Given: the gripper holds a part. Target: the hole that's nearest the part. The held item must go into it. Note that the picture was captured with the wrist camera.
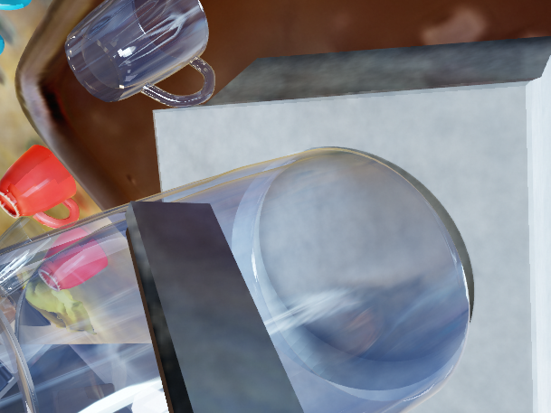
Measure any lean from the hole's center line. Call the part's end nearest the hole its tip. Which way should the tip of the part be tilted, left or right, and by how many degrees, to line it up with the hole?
Left, 14.6 degrees
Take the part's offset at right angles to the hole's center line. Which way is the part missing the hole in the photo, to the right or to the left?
It's missing it to the right.
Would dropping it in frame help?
Yes
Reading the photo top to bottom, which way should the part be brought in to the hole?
Toward the bottom
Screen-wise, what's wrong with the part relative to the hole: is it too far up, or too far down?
It's too far up on the screen.
